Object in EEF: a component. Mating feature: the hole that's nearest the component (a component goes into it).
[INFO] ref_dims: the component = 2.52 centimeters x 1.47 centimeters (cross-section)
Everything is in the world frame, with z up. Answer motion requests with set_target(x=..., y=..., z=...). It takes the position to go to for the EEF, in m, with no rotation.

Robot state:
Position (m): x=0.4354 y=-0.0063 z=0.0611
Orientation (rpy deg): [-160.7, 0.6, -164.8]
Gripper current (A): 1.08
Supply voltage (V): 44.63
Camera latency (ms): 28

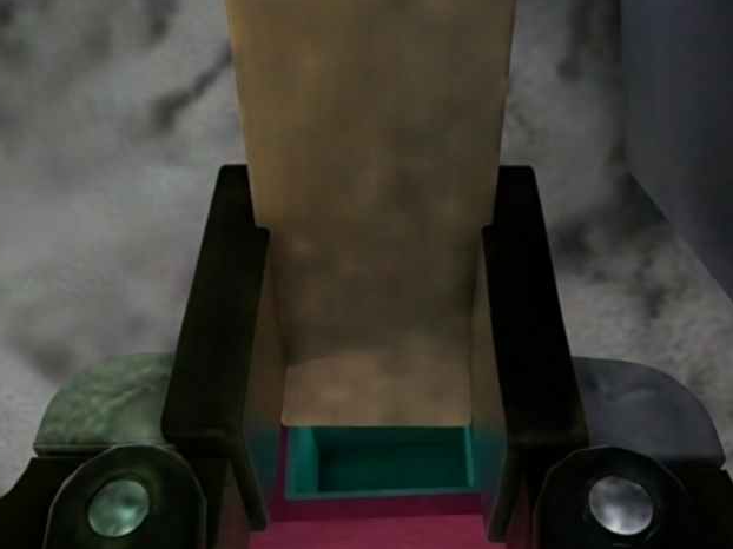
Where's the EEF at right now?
x=0.4354 y=-0.0063 z=0.0611

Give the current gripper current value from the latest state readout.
1.08 A

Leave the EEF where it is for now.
set_target(x=0.4354, y=-0.0063, z=0.0611)
